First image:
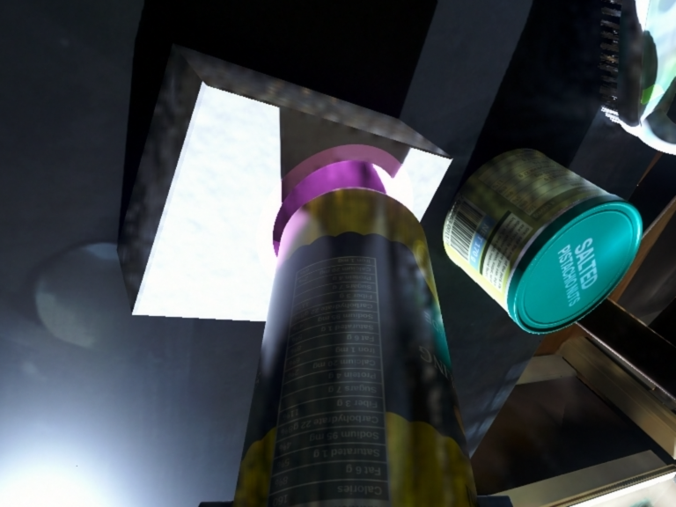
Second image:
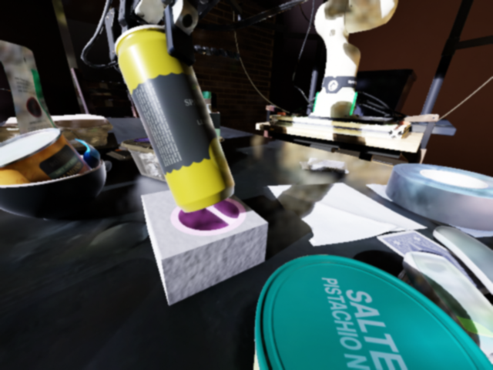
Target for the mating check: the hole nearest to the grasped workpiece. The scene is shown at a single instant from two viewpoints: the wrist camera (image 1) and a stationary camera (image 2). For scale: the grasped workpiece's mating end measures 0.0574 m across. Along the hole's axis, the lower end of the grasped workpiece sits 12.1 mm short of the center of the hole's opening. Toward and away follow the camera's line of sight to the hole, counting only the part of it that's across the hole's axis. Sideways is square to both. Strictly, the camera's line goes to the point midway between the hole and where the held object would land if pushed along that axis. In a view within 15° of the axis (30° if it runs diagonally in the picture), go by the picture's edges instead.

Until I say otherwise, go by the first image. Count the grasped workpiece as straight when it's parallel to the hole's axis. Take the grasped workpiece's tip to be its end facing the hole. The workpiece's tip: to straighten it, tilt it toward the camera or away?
Toward, by 15.1°.
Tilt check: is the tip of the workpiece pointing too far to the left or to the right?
right
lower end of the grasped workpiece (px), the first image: (353, 239)
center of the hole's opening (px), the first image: (338, 225)
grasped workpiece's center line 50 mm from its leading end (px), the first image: (354, 325)
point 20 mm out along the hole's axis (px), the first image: (360, 250)
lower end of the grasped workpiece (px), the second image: (209, 201)
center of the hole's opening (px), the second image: (209, 212)
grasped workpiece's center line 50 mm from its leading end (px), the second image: (190, 152)
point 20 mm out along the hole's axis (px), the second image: (208, 194)
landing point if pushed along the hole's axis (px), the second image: (209, 212)
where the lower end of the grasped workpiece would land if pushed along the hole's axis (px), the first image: (340, 224)
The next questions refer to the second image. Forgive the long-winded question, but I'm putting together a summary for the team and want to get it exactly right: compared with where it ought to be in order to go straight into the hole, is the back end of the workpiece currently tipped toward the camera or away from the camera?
Away
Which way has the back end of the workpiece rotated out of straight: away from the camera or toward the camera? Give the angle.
Away from the camera, 18.8°
